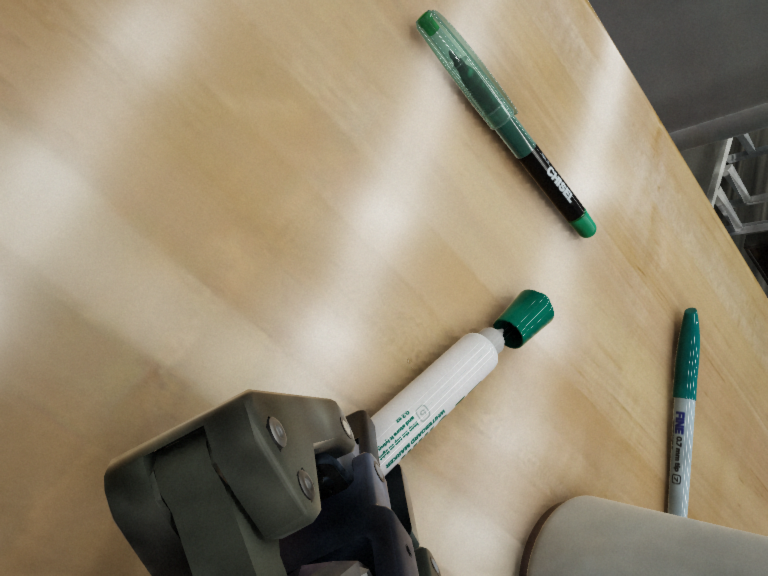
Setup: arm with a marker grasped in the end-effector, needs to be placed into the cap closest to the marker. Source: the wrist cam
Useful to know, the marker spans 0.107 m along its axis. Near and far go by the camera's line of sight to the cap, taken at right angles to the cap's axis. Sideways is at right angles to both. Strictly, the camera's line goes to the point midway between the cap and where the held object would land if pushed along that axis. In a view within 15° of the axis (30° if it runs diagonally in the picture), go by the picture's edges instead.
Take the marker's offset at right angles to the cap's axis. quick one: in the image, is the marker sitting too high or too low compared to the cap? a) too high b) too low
a
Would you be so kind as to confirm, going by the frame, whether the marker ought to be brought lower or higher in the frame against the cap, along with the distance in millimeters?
Lower, 2.8 mm
